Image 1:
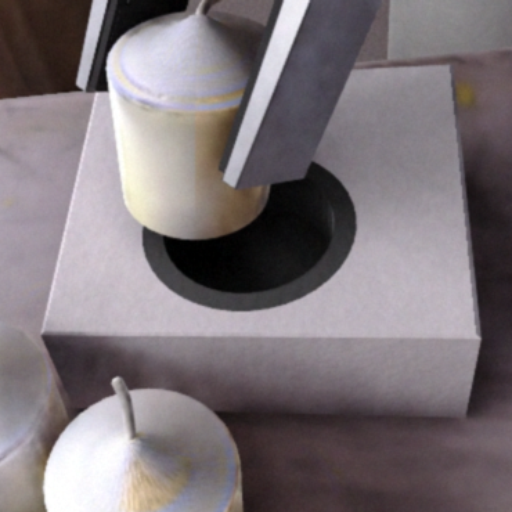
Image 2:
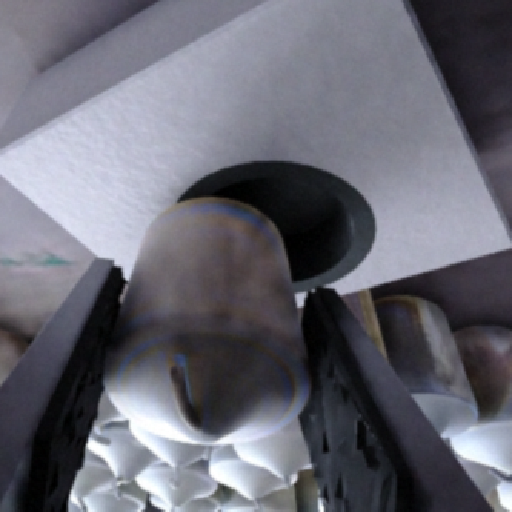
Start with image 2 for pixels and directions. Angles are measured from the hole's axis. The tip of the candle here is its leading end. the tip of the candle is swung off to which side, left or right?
left

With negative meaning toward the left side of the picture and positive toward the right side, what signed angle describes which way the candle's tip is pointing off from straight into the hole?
-2°

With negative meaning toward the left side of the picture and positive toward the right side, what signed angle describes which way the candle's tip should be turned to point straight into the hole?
+2°

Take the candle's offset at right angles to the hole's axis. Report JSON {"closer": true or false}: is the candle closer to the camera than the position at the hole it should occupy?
{"closer": false}

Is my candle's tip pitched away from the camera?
Yes.

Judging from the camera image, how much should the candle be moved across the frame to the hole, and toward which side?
13.8 mm toward the right
